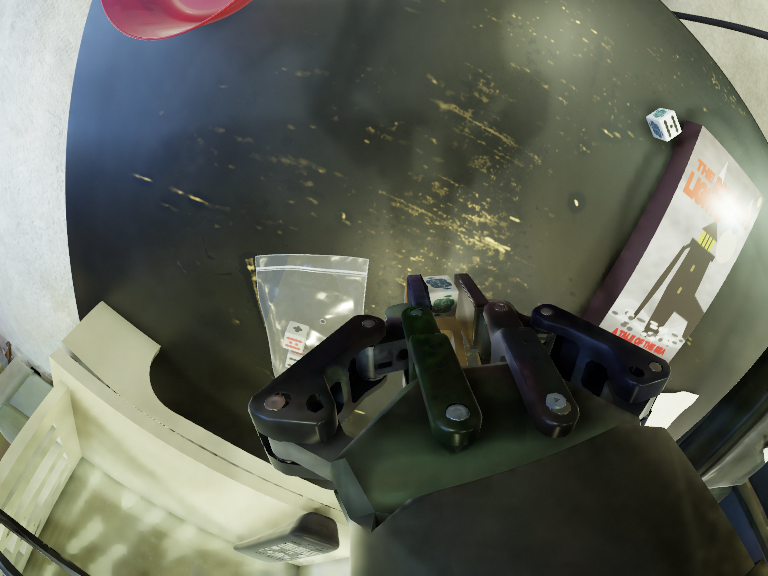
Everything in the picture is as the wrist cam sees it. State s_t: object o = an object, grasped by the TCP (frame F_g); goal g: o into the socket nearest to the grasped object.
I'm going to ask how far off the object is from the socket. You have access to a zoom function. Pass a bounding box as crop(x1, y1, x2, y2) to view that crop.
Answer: crop(390, 260, 510, 380)
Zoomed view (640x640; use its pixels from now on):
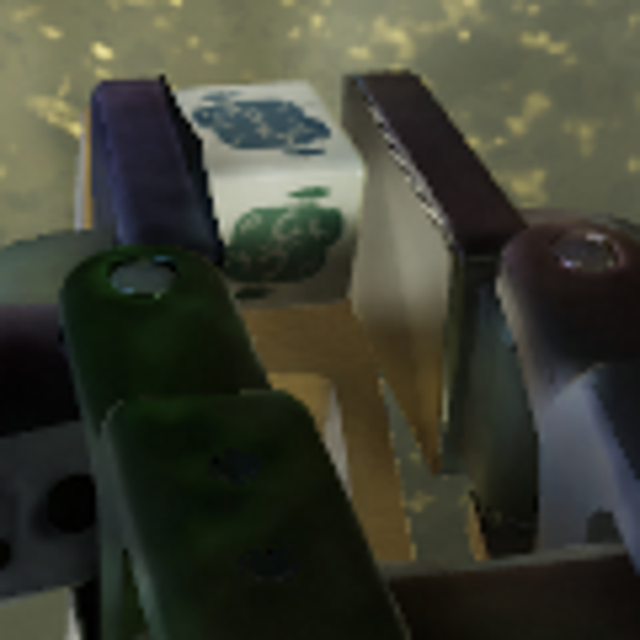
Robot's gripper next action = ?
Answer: Roll the object 13° clockwise, as seen from its tail end. Shift the object 2.0 mm to the right and 4.3 mm toward the viewer. Then push it straight in.
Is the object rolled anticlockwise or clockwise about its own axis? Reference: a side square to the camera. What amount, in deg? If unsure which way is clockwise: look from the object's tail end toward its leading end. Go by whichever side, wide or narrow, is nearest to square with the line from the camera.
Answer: Anticlockwise, 22°
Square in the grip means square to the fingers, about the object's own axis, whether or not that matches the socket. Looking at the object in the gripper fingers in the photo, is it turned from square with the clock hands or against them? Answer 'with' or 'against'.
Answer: against
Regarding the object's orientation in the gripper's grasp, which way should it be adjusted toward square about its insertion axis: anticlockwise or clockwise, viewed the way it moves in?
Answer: Clockwise
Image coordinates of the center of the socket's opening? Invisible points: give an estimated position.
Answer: [242, 435]
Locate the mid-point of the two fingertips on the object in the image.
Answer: [256, 169]
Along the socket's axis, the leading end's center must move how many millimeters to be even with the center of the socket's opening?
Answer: 17.2 mm
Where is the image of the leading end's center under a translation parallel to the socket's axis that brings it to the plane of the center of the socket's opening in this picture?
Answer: [226, 405]
